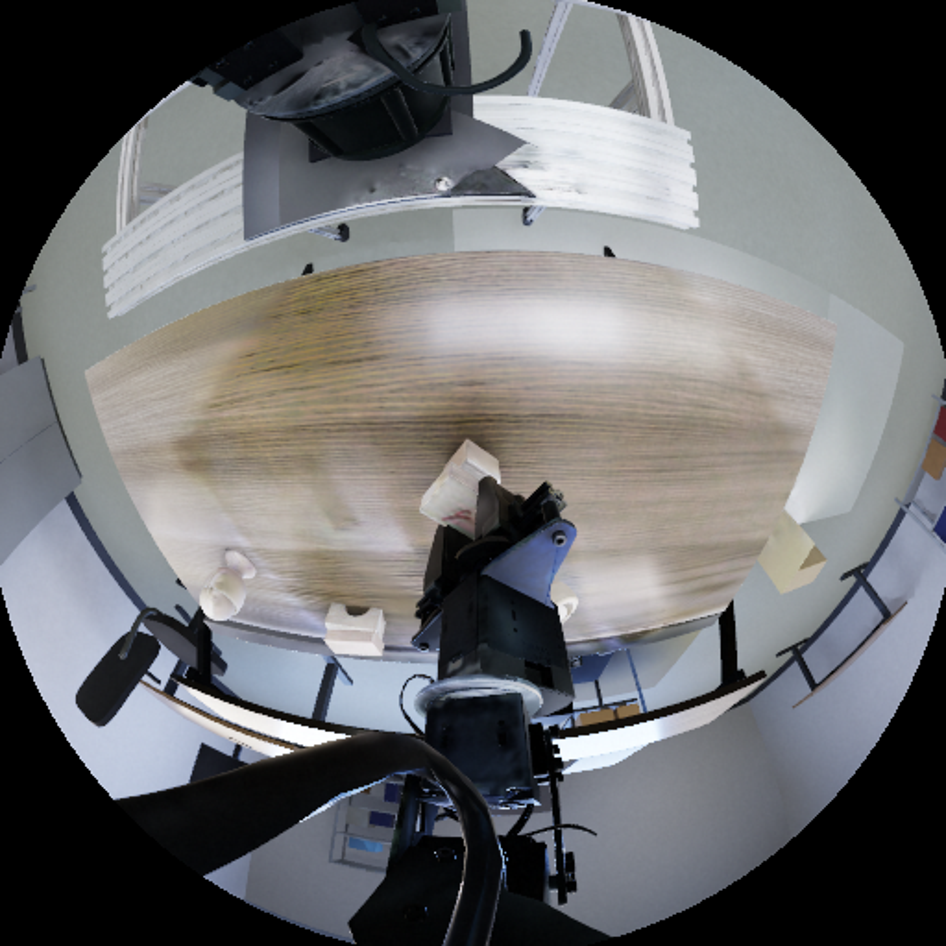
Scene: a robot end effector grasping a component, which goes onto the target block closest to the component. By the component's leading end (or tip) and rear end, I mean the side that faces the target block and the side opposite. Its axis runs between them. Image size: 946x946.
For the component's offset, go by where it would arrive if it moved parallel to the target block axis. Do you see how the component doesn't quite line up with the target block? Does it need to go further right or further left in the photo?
It needs to go further left.

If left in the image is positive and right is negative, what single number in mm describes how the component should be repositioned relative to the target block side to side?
+5 mm

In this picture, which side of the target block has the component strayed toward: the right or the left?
It has strayed toward the right.
